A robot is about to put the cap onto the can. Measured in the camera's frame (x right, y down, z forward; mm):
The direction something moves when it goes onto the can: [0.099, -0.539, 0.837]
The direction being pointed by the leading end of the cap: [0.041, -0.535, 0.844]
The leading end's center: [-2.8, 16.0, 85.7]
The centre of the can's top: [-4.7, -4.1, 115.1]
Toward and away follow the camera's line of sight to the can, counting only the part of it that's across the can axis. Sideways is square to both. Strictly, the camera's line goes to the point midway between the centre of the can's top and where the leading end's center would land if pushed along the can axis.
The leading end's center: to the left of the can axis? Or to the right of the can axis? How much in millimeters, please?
right, 5.5 mm

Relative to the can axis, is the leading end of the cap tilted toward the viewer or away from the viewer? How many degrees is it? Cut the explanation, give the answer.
away, 1°

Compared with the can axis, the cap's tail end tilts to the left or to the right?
right
